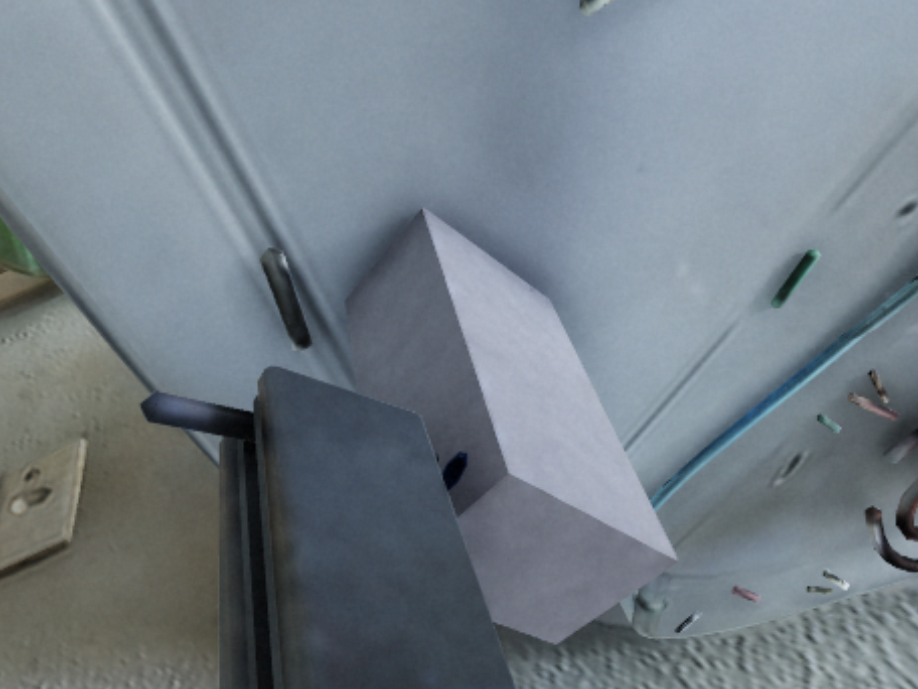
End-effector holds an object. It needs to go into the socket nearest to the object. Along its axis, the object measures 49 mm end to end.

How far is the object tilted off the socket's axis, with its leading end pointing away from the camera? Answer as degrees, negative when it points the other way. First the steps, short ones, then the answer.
If it were straight, the object would be seen about 56° from end-on
It's seen about 53° from end-on
Its back end leans 56 - 53 = 3° nearer to the camera, so its leading end points further from the camera
Final answer: +3
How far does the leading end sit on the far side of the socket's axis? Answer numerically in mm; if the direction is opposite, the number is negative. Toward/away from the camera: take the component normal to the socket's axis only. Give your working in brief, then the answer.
Leading end at (438, 466), socket at (453, 471)
Gap along the axis ≈ 1.3 mm
Pushed straight in, it lands at (444, 468)
Its miss has a component of 9.1 px further from the camera
Scale that way ≈ 3.52 px/mm
Offset = 9.1 / 3.52 = 2.6 mm
Final answer: +2.6
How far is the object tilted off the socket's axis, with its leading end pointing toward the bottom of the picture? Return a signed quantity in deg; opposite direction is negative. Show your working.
Leading end at (438, 466)
30 mm back along its center line: (273, 431)
If it were straight, that would be at (283, 389)
The difference has a component of 42.4 px toward the bottom of the picture
At about 7.05 px/mm, that's 42.4 / 7.05 = 6.0 mm
Its back end leans asin(6.0 / 30) = 12° that way, so its leading end points toward the top of the picture
Final answer: -12
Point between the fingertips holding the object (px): (323, 431)
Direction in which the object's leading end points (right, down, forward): [0.80, 0.17, 0.58]
